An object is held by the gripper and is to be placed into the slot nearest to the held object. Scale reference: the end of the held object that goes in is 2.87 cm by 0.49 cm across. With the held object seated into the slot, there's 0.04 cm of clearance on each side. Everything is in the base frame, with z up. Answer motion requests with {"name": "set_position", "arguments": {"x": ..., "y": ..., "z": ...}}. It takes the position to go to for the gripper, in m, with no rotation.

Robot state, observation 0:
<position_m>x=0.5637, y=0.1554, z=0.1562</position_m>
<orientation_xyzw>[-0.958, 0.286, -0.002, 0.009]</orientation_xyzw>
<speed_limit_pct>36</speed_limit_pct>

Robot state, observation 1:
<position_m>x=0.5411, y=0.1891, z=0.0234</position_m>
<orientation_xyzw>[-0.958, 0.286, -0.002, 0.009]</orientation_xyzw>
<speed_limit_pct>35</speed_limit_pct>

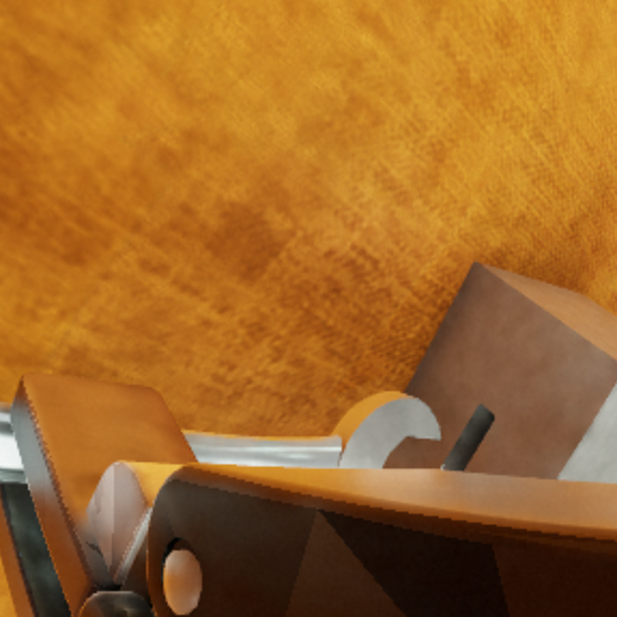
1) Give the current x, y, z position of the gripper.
x=0.5411, y=0.1891, z=0.0234

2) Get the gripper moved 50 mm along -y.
{"name": "set_position", "arguments": {"x": 0.5411, "y": 0.1391, "z": 0.0234}}
